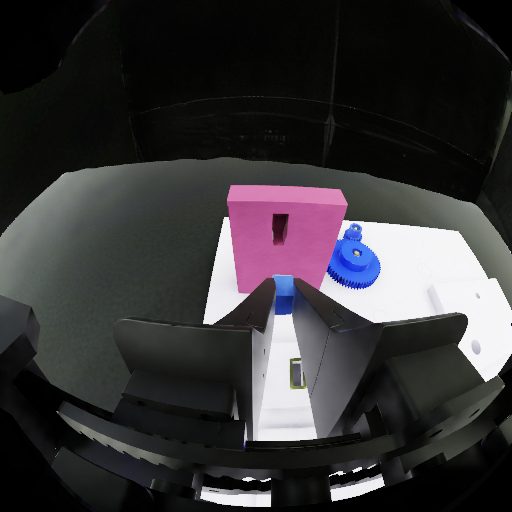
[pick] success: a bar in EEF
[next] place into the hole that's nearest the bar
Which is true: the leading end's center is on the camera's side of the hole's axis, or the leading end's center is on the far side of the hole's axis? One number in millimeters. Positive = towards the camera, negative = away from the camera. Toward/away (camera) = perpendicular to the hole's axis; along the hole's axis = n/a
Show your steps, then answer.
Leading end at (281, 274), hole at (279, 230)
Gap along the axis ≈ 35.1 mm
Pushed straight in, it lands at (279, 230)
Its miss has a component of 0.1 px away from the camera
Scale that way ≈ 1.18 px/mm
Offset = 0.1 / 1.18 = 0.1 mm
Final answer: -0.1

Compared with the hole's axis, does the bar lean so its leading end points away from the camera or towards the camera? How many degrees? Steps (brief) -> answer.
If it were straight, the bar would be seen about 52° from end-on
It's seen about 68° from end-on
Its rear end leans 68 - 52 = 16° away from the camera, so its leading end points towards the camera
Final answer: towards, 16°

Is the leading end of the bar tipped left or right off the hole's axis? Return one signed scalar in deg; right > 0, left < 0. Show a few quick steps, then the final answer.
Leading end at (281, 274)
20 mm back along its center line: (282, 310)
If it were straight, that would be at (282, 306)
The difference has a component of 0.6 px left
At about 2.04 px/mm, that's 0.6 / 2.04 = 0.3 mm
Its rear end leans asin(0.3 / 20) = 1° that way, so its leading end points right
Final answer: 1

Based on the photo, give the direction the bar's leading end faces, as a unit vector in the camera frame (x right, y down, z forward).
[0.02, -0.90, 0.44]

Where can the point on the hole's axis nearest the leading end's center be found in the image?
(281, 273)
